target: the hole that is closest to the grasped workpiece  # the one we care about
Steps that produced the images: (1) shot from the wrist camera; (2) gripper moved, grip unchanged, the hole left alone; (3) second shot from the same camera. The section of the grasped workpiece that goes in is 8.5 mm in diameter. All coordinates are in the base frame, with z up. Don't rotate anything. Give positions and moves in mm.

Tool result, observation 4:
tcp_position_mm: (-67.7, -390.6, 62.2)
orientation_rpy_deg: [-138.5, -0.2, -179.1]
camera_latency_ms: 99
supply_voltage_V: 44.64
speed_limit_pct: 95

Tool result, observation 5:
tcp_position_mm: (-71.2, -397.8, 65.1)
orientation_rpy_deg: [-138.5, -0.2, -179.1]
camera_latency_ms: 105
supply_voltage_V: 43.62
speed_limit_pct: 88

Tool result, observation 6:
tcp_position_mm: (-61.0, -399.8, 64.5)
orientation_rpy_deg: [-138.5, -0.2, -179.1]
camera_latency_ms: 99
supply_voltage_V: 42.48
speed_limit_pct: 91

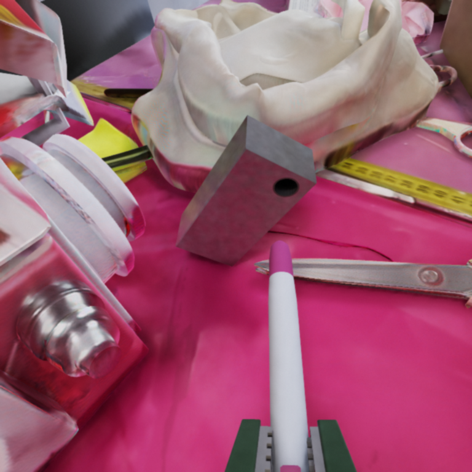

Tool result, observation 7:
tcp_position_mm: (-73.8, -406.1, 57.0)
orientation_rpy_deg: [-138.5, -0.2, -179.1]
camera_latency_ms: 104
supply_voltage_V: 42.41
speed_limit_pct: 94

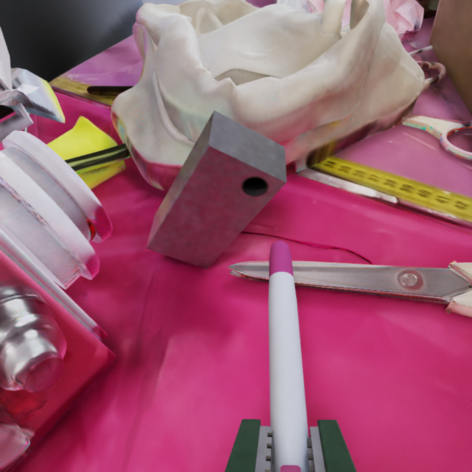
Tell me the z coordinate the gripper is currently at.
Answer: 57.0
